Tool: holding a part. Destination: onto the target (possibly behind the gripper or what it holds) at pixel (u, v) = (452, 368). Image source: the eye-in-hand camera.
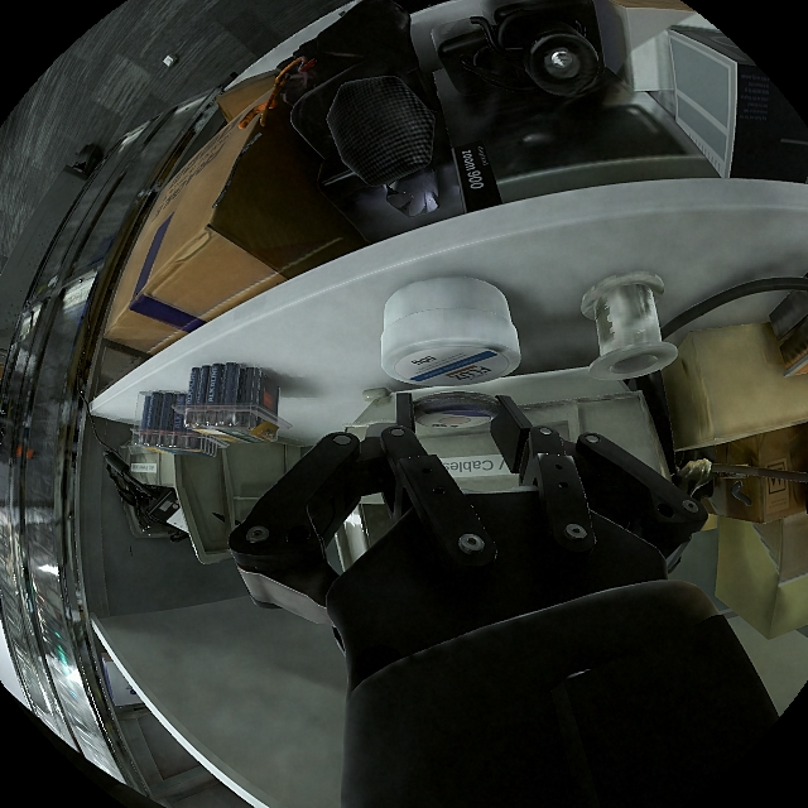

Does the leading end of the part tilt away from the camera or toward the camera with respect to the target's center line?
away

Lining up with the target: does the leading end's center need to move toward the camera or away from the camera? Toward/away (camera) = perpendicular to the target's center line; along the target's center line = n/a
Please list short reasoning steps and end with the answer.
Leading end at (453, 398), target at (452, 368)
Gap along the axis ≈ 7.6 mm
Pushed straight on, it lands at (452, 383)
Its miss has a component of 14.6 px away from the camera
Scale that way ≈ 0.71 px/mm
Offset = 14.6 / 0.71 = 20.6 mm
=> toward

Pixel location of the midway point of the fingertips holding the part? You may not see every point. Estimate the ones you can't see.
(451, 412)

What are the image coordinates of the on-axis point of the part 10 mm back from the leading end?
(454, 419)

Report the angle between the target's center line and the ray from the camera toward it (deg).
70°

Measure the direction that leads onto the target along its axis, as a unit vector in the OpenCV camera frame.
[-0.02, -0.97, 0.25]

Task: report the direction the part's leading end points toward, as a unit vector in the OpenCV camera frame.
[0.00, -0.96, 0.28]

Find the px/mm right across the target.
2.4

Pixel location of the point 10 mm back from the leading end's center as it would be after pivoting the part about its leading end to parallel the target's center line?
(454, 419)

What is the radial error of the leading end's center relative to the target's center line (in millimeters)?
20.7 mm
